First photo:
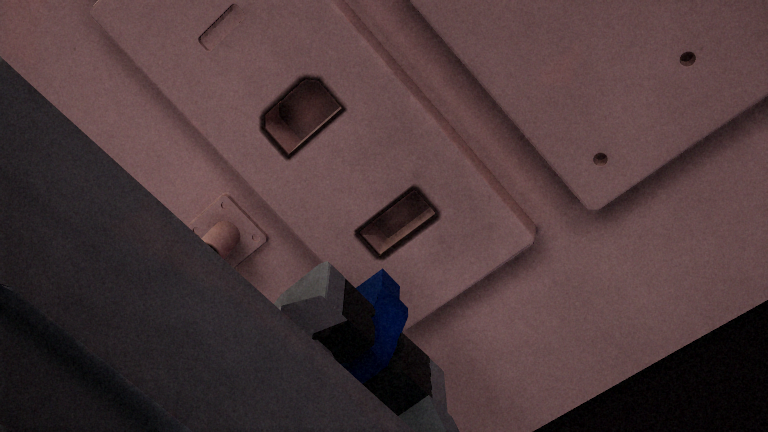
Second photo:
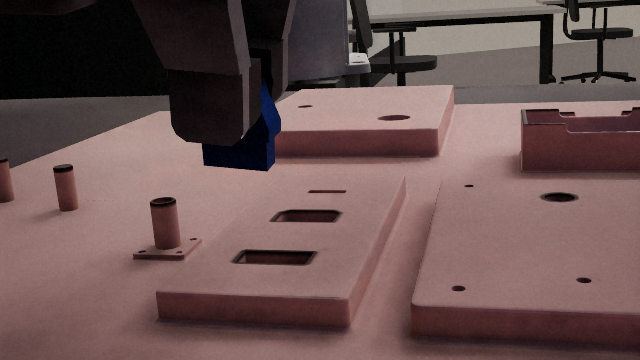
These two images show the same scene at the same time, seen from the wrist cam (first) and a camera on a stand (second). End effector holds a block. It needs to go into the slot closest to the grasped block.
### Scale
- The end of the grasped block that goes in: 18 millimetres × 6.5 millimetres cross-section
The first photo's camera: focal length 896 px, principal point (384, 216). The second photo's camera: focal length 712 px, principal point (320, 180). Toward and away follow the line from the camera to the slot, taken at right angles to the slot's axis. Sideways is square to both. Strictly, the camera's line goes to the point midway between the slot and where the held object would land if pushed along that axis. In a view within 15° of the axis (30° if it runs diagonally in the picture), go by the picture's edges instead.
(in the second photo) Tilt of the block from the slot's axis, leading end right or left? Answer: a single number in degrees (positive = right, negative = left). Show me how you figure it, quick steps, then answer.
Leading end at (239, 163)
10 mm back along its center line: (237, 128)
If it were straight, that would be at (236, 126)
The difference has a component of 1.2 px right
At about 3.86 px/mm, that's 1.2 / 3.86 = 0.3 mm
Its rear end leans asin(0.3 / 10) = 2° that way, so its leading end points left
Answer: -2
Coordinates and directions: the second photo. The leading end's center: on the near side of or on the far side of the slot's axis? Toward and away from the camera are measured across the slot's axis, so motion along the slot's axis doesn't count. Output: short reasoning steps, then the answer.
The second photo: leading end at (239, 163), slot at (274, 257)
The first photo: leading end at (362, 298), slot at (396, 223)
Let g be the gap along the axis, d the offset away from the second photo's camera, and s the offset to the right in the second photo
s ≈ -7.2 mm
In the second photo it looks 25.3 mm out along the axis: 0.94 g + 0.35 d + 0.01 s = 25.3
In the first photo it looks 0.3 mm across the axis (right is positive): -1.0 d + 0.1 s = 0.3
Solving: g = 27.4 mm, d = -1.0 mm
Answer: near side
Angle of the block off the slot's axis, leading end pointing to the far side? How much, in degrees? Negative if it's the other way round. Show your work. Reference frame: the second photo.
If it were straight, the block would be seen about 77° from end-on
It's seen about 67° from end-on
Its rear end leans 77 - 67 = 10° to the near side, so its leading end points to the far side
Answer: 10
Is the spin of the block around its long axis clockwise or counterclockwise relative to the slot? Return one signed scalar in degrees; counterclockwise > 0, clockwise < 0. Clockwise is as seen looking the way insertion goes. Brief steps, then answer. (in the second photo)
Across its leading end, its midline runs from (208, 160) to (271, 167)
Matched to the slot, that would run from (207, 161) to (271, 166)
So it's rolled about 2° clockwise
Answer: -2
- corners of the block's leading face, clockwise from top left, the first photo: (325, 309), (382, 268), (400, 286), (344, 326)
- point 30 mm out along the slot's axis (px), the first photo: (370, 278)
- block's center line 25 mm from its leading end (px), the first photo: (356, 363)
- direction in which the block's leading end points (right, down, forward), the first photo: [0.03, -0.46, 0.88]
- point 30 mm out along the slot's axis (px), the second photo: (265, 151)
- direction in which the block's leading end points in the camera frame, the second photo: [0.01, 0.91, 0.42]
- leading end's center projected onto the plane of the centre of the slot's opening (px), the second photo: (248, 260)
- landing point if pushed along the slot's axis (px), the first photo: (387, 246)
